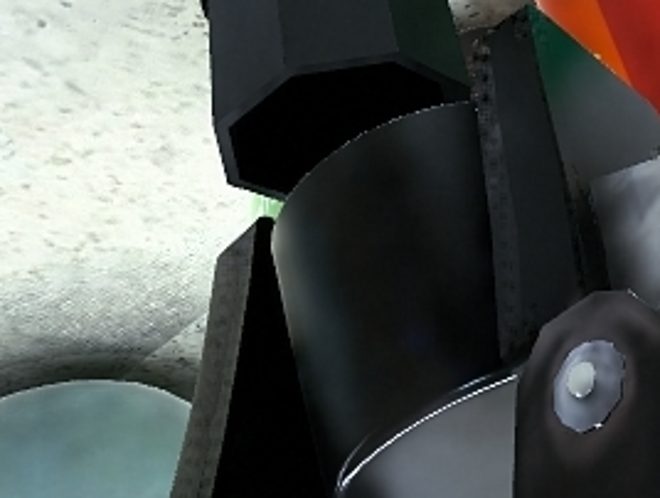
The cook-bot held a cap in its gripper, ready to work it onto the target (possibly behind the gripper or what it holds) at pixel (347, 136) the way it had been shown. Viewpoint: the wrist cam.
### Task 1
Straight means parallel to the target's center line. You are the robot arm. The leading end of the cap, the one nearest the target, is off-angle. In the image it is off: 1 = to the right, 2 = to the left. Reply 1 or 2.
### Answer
2
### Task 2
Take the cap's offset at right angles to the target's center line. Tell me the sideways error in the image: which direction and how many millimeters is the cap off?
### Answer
Right, 7 mm
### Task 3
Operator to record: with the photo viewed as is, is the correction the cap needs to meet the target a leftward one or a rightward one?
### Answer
Leftward
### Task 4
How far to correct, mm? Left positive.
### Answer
7 mm
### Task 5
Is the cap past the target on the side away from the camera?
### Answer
Yes
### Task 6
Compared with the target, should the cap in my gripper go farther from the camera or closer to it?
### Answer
It should go closer to the camera.
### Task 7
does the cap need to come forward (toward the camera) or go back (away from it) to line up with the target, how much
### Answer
forward, 3 mm
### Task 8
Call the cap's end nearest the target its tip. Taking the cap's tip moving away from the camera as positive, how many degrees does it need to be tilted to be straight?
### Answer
-2°
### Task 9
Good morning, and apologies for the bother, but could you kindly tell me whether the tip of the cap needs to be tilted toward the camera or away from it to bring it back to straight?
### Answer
Toward
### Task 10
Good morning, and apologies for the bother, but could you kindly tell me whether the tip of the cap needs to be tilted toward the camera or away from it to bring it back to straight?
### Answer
Toward
